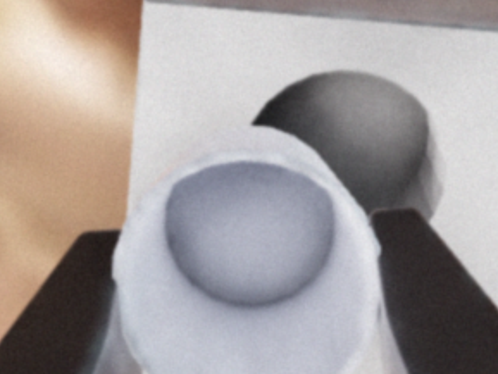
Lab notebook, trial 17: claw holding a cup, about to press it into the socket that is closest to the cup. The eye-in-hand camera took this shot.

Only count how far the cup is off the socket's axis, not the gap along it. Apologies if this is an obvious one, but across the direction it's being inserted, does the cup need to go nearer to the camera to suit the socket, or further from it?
further

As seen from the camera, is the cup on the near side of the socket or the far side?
near

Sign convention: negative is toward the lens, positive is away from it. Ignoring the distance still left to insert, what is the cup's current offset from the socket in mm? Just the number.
-1.7

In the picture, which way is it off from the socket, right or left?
left

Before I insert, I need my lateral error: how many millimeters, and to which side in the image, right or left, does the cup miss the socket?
10.0 mm, left

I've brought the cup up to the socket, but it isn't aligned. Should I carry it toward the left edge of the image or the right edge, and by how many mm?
The right edge, 10.0 mm

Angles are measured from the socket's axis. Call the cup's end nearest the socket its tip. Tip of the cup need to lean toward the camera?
Yes
